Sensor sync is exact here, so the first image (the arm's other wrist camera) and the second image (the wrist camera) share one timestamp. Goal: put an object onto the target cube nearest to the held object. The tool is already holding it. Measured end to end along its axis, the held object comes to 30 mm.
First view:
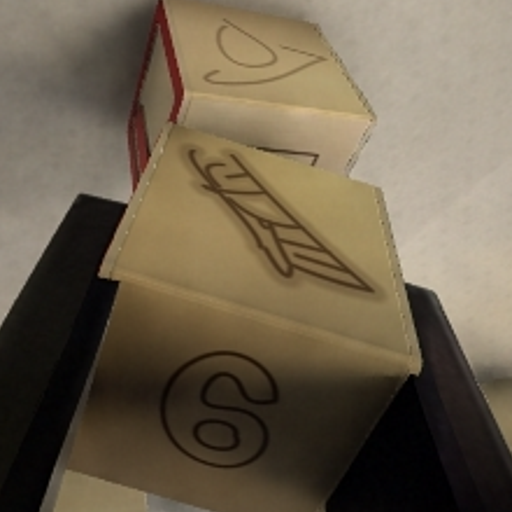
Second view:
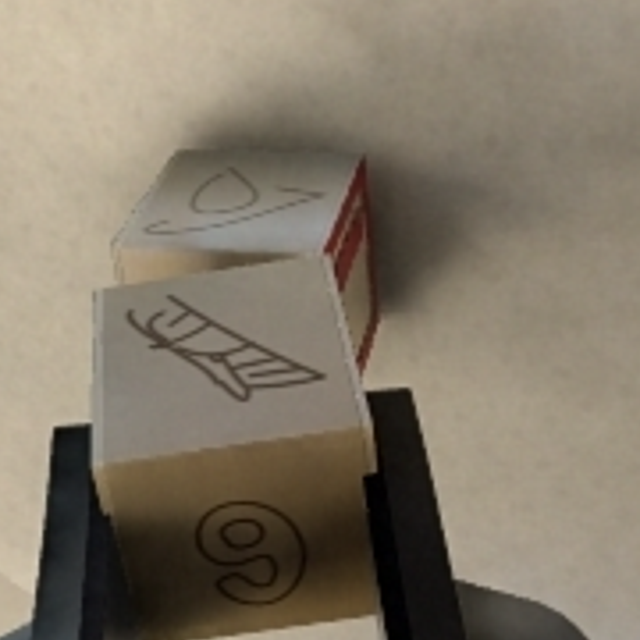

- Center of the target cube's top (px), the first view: (253, 185)
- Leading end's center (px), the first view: (241, 237)
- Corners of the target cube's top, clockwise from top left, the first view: (183, 92), (379, 119), (305, 253), (137, 245)
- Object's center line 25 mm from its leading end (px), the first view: (222, 383)
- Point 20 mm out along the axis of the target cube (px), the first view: (290, 295)
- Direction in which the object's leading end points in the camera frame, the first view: [0.11, -0.45, 0.89]
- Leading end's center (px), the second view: (226, 359)
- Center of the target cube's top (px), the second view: (226, 343)
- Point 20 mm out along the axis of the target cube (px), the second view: (181, 438)
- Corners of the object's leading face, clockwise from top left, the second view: (93, 286), (328, 251), (349, 426), (133, 458)
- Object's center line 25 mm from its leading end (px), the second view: (245, 511)
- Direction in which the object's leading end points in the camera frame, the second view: [-0.05, -0.45, 0.89]
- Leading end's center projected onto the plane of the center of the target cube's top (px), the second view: (242, 325)
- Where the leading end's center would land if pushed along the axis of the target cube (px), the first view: (230, 198)
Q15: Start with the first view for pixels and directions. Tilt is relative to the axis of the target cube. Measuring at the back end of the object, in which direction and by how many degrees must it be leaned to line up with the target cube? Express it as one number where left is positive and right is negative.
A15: -13.6°
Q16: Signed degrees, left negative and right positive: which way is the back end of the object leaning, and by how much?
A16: -13.6°
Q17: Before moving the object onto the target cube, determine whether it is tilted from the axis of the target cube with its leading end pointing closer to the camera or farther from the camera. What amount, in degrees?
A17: Farther, 16.6°
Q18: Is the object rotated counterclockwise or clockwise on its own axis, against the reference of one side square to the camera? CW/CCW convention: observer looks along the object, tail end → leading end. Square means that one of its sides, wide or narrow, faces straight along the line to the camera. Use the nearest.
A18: Clockwise
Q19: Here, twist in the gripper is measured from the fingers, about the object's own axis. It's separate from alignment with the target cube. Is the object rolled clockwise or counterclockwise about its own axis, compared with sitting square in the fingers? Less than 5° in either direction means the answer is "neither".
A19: neither
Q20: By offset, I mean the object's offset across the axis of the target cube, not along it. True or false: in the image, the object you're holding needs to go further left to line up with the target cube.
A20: False
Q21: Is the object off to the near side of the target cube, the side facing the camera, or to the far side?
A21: far
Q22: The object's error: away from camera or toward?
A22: Away from the camera.
